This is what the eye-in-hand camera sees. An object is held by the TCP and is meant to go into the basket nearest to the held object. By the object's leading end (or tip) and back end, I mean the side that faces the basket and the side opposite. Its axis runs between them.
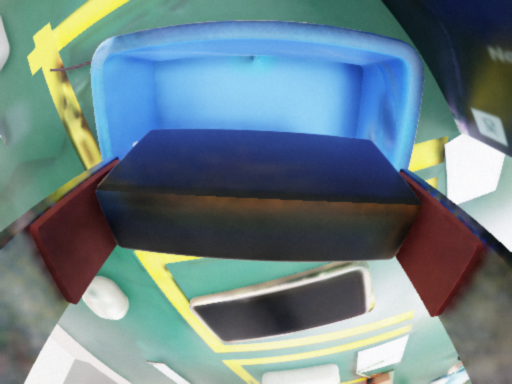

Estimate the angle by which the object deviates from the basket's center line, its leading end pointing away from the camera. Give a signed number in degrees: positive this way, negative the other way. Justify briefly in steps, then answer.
Leading end at (260, 156)
30 mm back along its center line: (259, 204)
If it were straight, that would be at (256, 191)
The difference has a component of 13.5 px away from the camera
At about 3.11 px/mm, that's 13.5 / 3.11 = 4.3 mm
Its back end leans asin(4.3 / 30) = 8° that way, so its leading end points toward the camera
So: -8

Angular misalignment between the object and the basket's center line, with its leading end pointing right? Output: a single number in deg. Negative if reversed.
-3

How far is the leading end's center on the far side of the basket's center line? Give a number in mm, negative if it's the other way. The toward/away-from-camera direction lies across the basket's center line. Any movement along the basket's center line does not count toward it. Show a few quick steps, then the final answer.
Leading end at (260, 156), basket at (249, 143)
Gap along the axis ≈ 6.0 mm
Pushed straight in, it lands at (260, 152)
Its miss has a component of 6.6 px away from the camera
Scale that way ≈ 2.32 px/mm
Offset = 6.6 / 2.32 = 2.8 mm
So: 2.8

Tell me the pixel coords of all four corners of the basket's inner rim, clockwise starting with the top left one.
(99, 53), (415, 58), (379, 233), (125, 221)

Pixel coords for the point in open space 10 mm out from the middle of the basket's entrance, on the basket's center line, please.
(247, 150)

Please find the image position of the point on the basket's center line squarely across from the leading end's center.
(248, 147)
